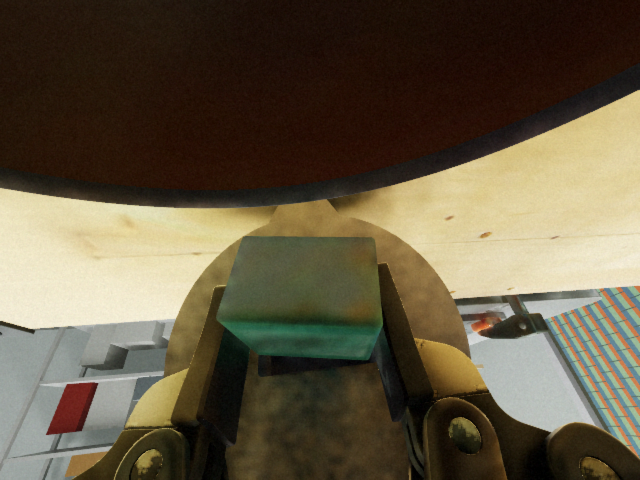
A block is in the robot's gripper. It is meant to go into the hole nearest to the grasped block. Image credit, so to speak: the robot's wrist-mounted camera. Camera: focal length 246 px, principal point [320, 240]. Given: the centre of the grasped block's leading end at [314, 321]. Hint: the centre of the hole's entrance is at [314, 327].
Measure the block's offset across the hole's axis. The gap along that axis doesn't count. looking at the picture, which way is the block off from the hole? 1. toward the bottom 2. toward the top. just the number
2
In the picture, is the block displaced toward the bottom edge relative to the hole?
No
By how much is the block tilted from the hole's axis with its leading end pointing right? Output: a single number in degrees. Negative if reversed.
0.7
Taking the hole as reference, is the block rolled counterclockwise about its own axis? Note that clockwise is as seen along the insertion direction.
No
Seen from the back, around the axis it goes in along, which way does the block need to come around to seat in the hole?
Counterclockwise
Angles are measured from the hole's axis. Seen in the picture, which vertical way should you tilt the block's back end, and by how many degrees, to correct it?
Down, 4.1°
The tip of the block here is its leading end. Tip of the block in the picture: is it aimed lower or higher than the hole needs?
lower
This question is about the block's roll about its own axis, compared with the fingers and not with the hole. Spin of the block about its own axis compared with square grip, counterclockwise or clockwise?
Clockwise
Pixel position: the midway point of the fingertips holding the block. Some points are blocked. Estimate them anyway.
[304, 287]
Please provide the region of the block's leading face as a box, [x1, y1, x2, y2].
[256, 289, 369, 361]
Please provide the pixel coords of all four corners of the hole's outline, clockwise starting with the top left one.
[259, 297], [361, 285], [378, 362], [257, 377]
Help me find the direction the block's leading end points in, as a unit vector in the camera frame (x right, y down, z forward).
[0.06, 0.61, 0.79]
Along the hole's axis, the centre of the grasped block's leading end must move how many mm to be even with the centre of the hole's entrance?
Hard to tell when looking along the axis: probably 1 to 13 mm. A side view would settle it.
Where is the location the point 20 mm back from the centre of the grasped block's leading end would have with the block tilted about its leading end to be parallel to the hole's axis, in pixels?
[310, 304]
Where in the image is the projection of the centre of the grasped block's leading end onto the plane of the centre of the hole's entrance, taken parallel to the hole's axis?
[315, 324]
